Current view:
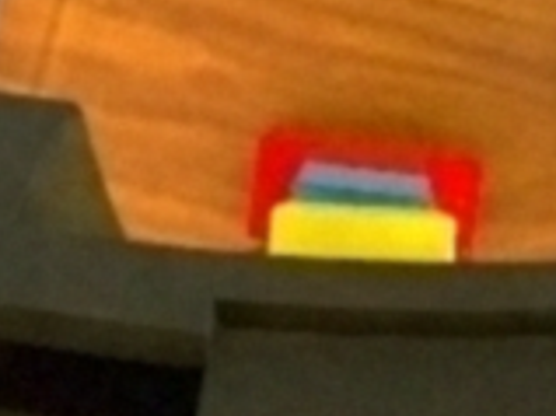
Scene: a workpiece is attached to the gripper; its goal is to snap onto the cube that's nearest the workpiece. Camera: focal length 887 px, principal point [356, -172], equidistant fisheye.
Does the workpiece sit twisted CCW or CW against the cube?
It sits twisted 4° CCW.
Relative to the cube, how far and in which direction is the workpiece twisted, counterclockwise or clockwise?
It's twisted 4° counterclockwise.
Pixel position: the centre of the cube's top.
[353, 258]
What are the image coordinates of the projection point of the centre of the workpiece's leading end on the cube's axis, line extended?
[353, 269]
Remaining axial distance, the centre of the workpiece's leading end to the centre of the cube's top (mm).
Hard to tell from nearly end-on: about 4 to 24 mm. A look from the side would settle it.
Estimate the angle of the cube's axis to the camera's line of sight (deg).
15°
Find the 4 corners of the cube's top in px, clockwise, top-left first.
[291, 180], [436, 199], [415, 331], [273, 312]
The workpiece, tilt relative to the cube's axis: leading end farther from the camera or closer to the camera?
Farther
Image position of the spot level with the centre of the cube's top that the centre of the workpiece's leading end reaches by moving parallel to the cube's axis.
[358, 266]
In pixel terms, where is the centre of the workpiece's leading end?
[357, 277]
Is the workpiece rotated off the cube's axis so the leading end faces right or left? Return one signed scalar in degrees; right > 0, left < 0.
-1
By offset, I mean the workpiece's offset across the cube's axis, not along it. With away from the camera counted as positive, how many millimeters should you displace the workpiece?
-1.7 mm
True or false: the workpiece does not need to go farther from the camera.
True
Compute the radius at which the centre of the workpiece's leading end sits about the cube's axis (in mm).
2.0 mm
